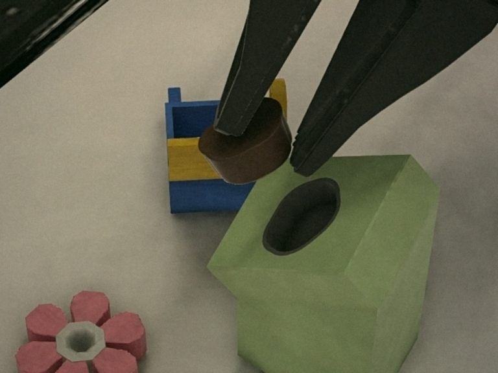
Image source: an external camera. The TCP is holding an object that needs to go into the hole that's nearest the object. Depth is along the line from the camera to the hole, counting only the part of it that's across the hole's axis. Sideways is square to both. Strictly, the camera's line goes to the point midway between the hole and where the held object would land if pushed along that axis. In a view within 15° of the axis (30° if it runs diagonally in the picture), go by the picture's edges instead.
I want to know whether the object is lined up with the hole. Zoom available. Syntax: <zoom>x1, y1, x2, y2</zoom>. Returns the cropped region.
<zoom>170, 80, 370, 280</zoom>
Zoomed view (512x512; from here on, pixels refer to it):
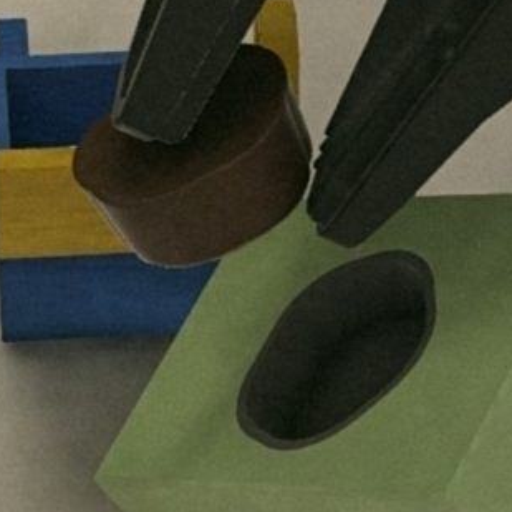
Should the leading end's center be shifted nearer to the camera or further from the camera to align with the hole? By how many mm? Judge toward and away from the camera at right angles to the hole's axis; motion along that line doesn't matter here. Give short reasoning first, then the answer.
Leading end at (232, 219), hole at (337, 348)
Gap along the axis ≈ 26.7 mm
Pushed straight in, it lands at (357, 354)
Its miss has a component of 17.6 px nearer to the camera
Scale that way ≈ 4.39 px/mm
Offset = 17.6 / 4.39 = 4.0 mm
Final answer: further, 4.0 mm
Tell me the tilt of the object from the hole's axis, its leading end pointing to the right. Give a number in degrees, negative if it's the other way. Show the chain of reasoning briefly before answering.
Leading end at (232, 219)
10 mm back along its center line: (199, 157)
If it were straight, that would be at (183, 166)
The difference has a component of 17.6 px to the right
At about 8.34 px/mm, that's 17.6 / 8.34 = 2.1 mm
Its rear end leans asin(2.1 / 10) = 12° that way, so its leading end points to the left
Final answer: -12
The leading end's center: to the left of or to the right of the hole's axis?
right
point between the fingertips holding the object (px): (236, 138)
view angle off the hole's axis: 57°
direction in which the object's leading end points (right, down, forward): [0.40, 0.73, 0.56]
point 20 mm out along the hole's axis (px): (244, 249)
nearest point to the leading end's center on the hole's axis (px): (212, 214)
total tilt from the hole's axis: 13°
